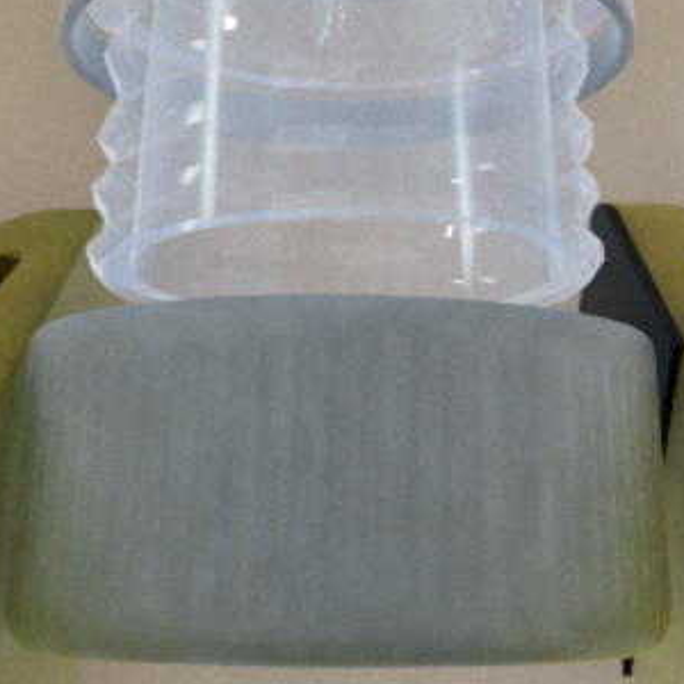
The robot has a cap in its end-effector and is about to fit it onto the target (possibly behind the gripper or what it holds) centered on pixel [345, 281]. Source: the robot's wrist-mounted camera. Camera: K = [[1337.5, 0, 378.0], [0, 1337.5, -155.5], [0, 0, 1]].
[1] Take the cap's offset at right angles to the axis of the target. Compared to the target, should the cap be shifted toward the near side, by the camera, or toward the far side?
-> Toward the near side, 3.6 mm.
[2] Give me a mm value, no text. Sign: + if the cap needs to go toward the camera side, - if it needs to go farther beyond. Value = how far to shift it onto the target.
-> 3.6
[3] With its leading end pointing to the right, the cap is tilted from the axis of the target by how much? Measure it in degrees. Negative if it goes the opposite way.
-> 1
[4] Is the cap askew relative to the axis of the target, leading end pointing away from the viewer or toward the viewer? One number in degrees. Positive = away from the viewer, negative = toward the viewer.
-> -2
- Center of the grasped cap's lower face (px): (343, 348)
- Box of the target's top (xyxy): [83, 212, 603, 330]
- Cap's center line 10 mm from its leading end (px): (339, 546)
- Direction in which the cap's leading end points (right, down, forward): [0.01, -0.88, 0.47]
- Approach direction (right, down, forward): [0.00, -0.86, 0.51]
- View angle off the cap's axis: 82 degrees
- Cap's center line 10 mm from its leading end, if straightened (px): (341, 546)
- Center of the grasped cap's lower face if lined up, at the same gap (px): (345, 336)
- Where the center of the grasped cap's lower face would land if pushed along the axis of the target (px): (343, 295)
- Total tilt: 2 degrees
